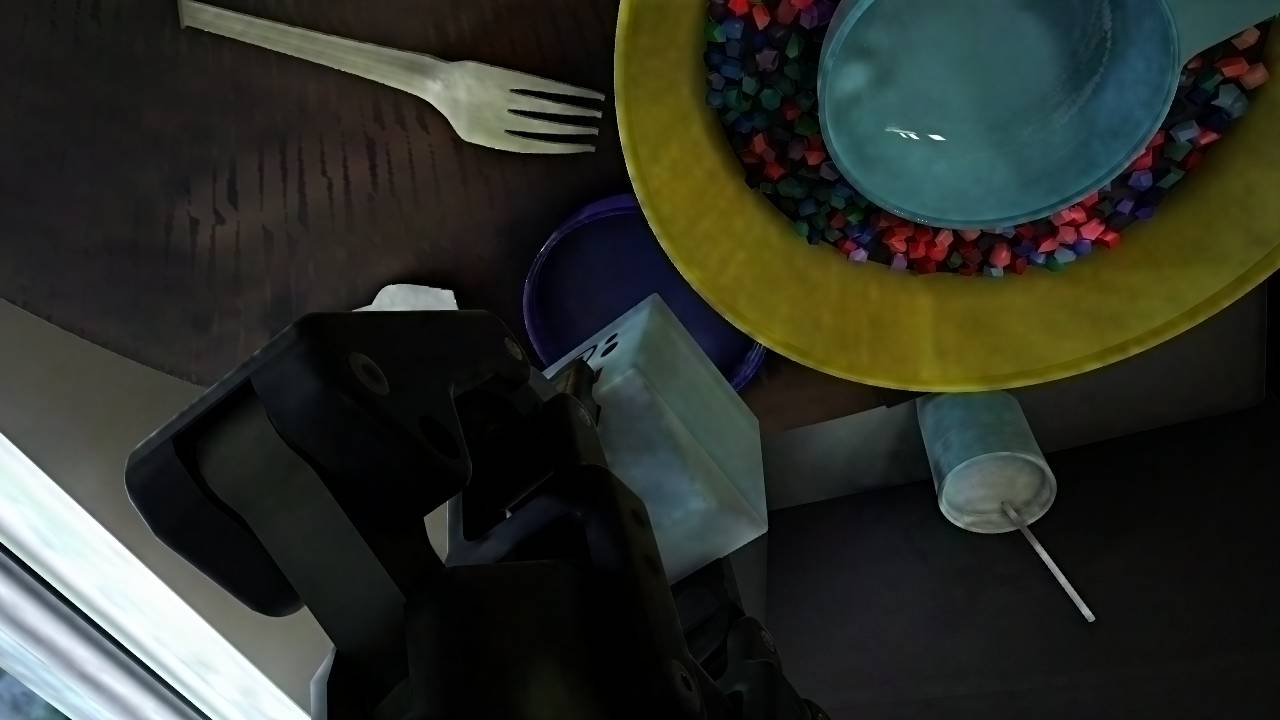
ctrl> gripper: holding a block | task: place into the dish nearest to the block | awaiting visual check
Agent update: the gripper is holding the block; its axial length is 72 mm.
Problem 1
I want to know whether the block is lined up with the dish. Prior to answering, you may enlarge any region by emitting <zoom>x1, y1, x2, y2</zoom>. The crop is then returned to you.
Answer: <zoom>270, 10, 980, 720</zoom>
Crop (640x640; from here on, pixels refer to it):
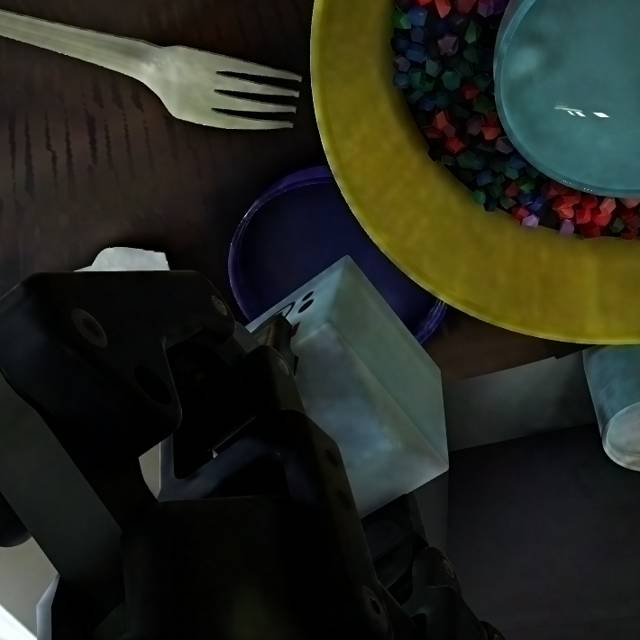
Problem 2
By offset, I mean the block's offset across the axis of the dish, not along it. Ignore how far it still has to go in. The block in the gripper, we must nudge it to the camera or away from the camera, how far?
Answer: Away from the camera, 17.5 mm.
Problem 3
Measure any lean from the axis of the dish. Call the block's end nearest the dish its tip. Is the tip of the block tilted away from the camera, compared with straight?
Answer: Yes
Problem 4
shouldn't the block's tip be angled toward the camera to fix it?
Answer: yes
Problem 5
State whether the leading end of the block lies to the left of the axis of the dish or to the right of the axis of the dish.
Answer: Right
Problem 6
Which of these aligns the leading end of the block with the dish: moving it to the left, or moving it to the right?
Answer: Left
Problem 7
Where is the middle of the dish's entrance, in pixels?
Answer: (337, 281)
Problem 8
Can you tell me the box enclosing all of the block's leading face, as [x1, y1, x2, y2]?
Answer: [223, 250, 441, 449]
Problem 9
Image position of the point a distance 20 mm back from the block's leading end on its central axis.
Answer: (323, 383)
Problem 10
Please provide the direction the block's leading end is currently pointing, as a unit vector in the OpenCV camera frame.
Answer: [0.10, -0.35, 0.93]
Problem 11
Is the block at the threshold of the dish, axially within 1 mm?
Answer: No
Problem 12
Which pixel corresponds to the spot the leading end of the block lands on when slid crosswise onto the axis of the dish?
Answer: (307, 391)
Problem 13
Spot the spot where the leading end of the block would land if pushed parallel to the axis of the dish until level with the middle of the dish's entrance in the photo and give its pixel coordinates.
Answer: (357, 248)
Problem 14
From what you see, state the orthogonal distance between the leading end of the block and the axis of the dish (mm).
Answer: 18.1
